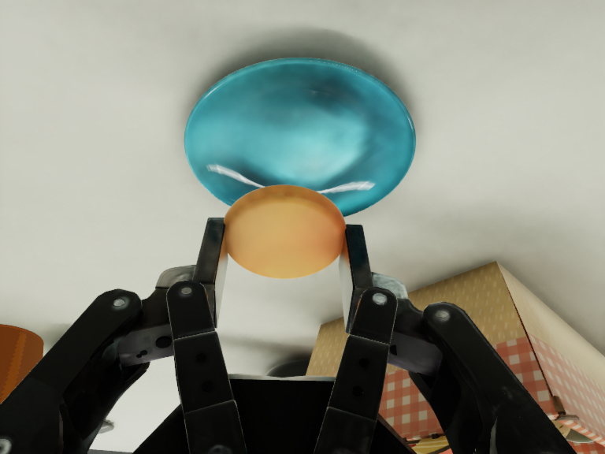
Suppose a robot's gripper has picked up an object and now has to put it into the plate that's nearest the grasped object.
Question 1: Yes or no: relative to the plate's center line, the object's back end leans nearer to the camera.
Yes
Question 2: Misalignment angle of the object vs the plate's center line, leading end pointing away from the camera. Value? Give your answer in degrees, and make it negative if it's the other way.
+10
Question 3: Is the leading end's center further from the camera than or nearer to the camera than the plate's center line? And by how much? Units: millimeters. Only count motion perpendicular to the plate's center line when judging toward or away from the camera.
Nearer, 1 mm
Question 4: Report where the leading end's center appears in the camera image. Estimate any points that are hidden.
[284, 227]
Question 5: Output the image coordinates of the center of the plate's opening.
[298, 156]
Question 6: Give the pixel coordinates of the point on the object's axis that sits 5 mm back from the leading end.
[284, 236]
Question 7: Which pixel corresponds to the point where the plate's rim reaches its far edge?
[295, 221]
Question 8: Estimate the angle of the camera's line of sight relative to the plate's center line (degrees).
47 degrees
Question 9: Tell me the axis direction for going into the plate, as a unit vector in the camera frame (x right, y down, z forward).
[0.01, -0.82, 0.58]
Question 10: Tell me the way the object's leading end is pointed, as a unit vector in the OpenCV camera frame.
[0.00, -0.71, 0.71]
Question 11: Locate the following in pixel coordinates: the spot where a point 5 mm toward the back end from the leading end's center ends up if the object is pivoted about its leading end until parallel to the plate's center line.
[284, 238]
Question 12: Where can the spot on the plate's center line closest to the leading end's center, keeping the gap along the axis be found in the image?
[297, 229]
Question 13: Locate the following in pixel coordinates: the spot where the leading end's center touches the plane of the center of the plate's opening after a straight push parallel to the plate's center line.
[287, 154]
